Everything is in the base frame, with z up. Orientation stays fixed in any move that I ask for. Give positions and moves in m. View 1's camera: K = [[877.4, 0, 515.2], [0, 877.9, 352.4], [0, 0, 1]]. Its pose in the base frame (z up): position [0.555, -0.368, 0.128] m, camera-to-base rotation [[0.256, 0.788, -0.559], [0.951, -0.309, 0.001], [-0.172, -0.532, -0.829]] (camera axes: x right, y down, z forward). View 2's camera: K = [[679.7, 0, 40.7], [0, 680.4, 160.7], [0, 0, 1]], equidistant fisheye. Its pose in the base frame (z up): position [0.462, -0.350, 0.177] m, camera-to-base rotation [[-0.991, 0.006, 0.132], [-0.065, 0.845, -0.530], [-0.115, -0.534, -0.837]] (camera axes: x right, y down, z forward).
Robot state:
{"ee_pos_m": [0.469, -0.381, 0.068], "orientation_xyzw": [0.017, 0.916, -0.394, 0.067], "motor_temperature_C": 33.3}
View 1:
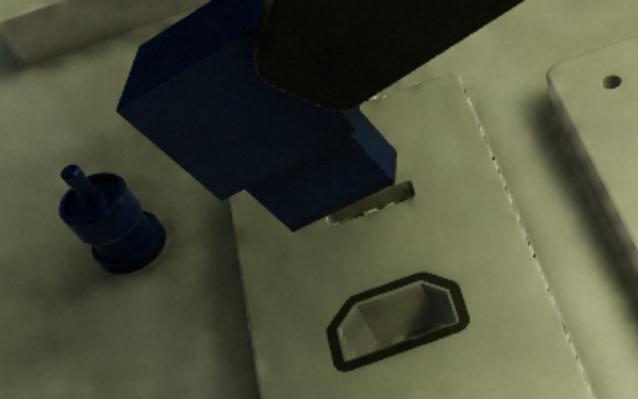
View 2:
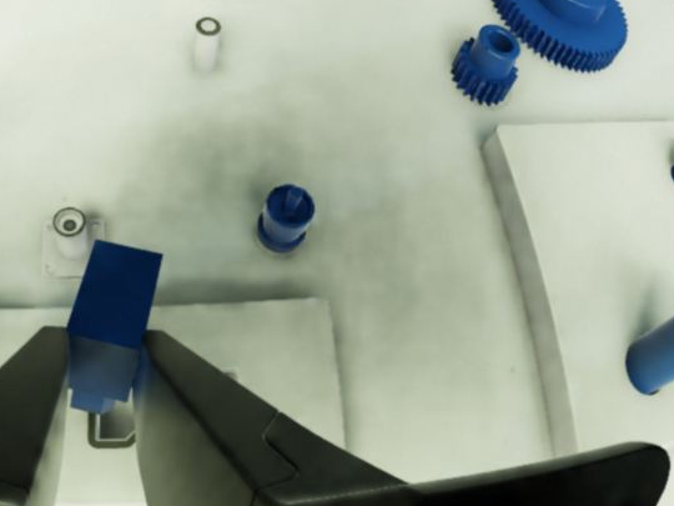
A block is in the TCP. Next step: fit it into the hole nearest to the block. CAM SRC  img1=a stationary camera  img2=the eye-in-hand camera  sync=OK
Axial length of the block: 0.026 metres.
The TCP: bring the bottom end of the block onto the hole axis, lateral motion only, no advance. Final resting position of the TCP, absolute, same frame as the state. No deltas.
[0.466, -0.383, 0.068]
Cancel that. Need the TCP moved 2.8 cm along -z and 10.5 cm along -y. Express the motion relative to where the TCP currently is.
[0.000, -0.105, -0.028]
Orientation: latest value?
[0.017, 0.916, -0.394, 0.067]
